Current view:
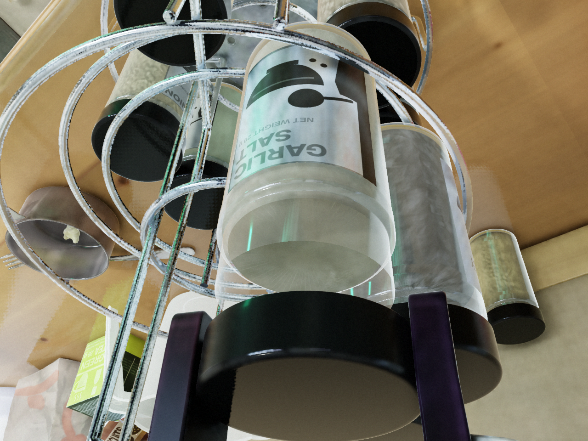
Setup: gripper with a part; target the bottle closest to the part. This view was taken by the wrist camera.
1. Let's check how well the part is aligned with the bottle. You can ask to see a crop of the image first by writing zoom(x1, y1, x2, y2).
zoom(150, 91, 500, 441)
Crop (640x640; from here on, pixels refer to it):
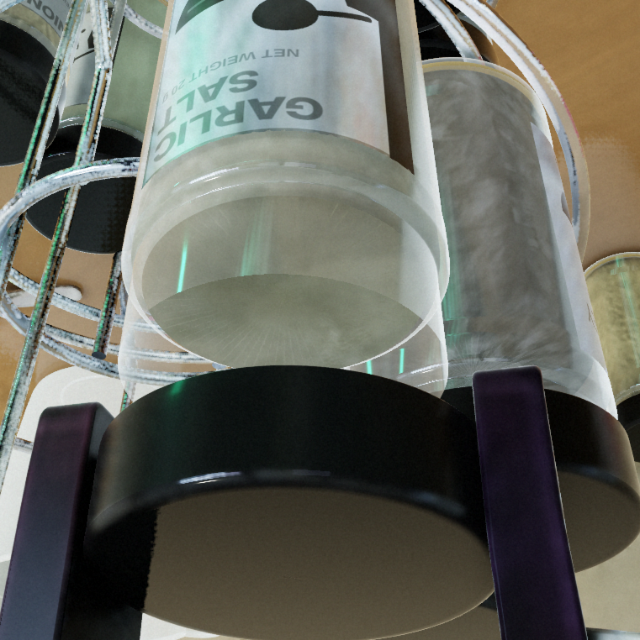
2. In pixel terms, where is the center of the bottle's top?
x=283, y=296
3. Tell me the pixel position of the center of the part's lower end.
x=294, y=471
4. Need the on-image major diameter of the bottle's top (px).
286
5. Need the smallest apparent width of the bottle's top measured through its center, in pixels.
177
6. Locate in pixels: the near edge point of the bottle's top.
x=285, y=196
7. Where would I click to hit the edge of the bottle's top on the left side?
x=140, y=292
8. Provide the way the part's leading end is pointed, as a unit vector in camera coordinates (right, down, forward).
[0.04, -0.75, 0.66]
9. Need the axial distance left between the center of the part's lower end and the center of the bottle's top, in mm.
24
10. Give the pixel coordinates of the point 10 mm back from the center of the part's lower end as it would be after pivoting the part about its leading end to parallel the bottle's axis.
x=292, y=555
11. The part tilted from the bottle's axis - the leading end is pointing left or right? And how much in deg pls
0 degrees
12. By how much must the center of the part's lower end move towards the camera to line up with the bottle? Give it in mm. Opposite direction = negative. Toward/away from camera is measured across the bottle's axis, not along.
2
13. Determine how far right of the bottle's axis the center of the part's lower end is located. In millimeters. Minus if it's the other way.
2
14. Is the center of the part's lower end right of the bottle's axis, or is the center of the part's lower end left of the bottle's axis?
Right
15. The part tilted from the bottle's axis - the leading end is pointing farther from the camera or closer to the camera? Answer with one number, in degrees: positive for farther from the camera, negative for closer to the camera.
0
